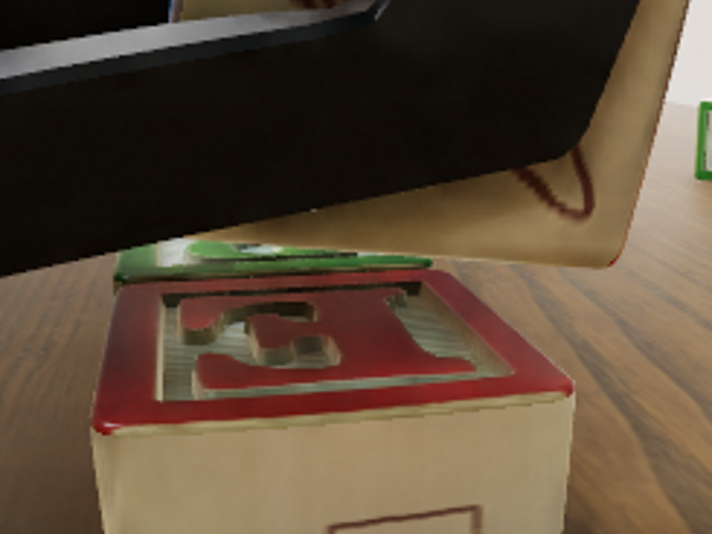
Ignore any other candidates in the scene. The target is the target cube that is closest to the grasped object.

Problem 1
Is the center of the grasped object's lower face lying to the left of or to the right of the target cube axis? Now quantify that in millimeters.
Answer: 3.5 mm right
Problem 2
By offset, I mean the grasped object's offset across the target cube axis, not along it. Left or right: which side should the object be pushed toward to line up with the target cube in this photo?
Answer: left
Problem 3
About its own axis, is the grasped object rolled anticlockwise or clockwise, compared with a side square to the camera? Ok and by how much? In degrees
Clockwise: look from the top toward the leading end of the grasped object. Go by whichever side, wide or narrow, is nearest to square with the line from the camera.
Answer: 13° anticlockwise
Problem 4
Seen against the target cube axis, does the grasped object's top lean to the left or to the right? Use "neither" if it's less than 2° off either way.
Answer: right
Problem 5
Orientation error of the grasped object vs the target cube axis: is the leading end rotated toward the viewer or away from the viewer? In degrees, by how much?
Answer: 10° away
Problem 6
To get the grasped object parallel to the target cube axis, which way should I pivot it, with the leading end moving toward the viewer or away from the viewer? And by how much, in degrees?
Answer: 10° toward
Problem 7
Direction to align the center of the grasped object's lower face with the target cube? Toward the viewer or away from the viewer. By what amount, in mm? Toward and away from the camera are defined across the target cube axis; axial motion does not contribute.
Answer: 5.1 mm toward
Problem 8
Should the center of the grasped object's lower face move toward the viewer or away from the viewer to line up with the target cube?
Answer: toward
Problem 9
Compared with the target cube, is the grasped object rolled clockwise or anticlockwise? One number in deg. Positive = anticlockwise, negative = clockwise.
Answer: -1
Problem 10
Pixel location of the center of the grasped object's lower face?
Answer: (357, 180)
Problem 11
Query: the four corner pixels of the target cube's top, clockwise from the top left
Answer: (113, 280), (448, 264), (594, 388), (81, 431)
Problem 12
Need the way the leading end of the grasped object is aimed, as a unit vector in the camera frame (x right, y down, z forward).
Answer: [-0.18, 0.91, 0.37]
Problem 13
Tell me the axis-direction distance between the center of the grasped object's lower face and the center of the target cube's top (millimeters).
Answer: 10.0
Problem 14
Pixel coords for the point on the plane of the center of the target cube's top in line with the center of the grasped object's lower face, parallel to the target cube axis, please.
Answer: (356, 306)
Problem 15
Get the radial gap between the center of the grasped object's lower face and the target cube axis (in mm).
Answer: 6.2
